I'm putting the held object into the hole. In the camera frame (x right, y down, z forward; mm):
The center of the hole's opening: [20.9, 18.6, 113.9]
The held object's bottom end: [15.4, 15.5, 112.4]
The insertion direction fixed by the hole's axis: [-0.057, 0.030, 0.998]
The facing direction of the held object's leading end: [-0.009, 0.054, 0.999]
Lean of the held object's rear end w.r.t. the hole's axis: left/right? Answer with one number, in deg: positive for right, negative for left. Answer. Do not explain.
-3
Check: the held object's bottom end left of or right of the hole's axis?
Left
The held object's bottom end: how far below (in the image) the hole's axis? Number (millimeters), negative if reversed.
-3.1
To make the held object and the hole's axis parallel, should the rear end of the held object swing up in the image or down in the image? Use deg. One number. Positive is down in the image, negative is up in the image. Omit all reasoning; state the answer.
1
